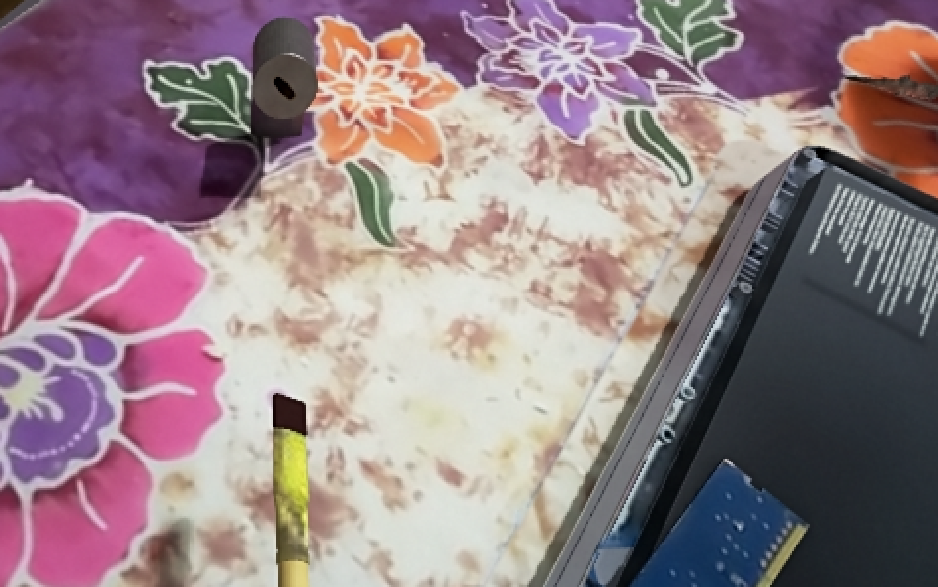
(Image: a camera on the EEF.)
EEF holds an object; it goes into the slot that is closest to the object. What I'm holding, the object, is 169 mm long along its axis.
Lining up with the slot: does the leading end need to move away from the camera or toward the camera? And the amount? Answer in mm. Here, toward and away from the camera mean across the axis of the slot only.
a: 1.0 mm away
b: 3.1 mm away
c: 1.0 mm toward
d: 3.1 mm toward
d

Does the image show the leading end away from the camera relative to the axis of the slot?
yes

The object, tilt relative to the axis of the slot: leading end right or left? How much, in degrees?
0.3 deg right

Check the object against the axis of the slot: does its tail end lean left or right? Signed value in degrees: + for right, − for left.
-0.3

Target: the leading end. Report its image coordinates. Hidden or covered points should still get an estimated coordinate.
(288, 398)

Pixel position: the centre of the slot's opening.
(284, 88)

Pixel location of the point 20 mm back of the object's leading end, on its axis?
(290, 471)

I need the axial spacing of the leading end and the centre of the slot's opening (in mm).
138.9

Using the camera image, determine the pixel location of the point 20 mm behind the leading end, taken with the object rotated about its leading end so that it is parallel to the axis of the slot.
(291, 472)

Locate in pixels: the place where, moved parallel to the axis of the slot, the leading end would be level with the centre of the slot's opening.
(279, 96)
